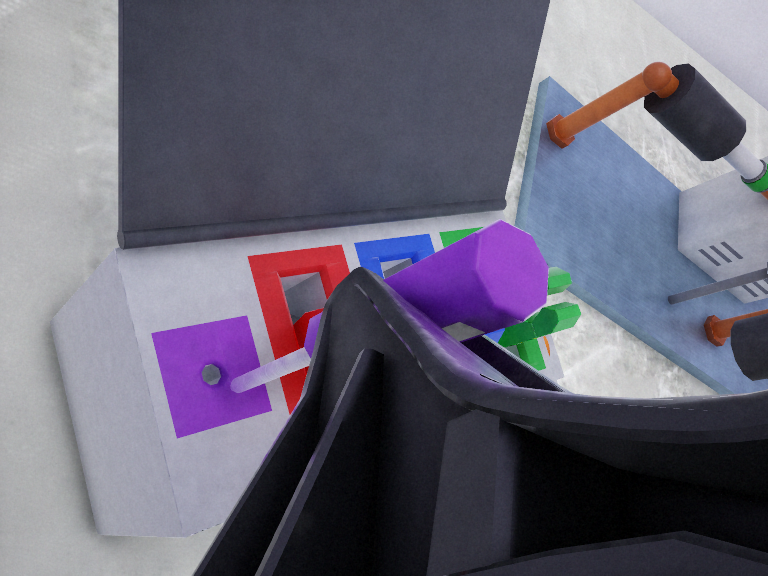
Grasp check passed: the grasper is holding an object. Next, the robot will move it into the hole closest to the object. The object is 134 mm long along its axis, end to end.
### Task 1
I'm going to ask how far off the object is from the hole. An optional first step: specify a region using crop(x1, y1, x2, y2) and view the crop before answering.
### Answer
crop(200, 320, 320, 440)
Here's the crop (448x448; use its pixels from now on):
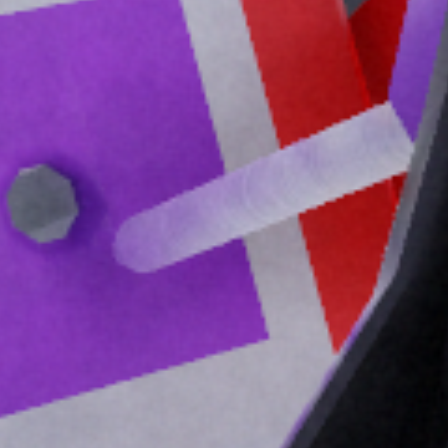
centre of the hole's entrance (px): [51, 199]
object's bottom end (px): [126, 250]
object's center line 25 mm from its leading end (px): [237, 203]
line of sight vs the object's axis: 22.0°
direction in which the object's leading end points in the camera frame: [-0.53, 0.27, 0.80]
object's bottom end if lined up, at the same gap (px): [63, 194]
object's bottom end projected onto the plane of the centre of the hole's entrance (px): [114, 255]
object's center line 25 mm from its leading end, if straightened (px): [255, 201]
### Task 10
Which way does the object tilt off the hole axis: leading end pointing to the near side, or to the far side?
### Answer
far side
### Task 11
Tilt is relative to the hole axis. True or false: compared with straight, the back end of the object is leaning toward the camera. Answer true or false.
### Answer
true
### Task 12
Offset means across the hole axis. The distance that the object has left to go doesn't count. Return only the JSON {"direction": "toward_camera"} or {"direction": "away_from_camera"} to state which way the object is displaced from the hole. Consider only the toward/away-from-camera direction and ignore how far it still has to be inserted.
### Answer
{"direction": "away_from_camera"}
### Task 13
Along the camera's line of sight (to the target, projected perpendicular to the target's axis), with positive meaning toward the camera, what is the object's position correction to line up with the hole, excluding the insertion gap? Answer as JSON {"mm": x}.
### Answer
{"mm": 3.5}
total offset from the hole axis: 7.5 mm
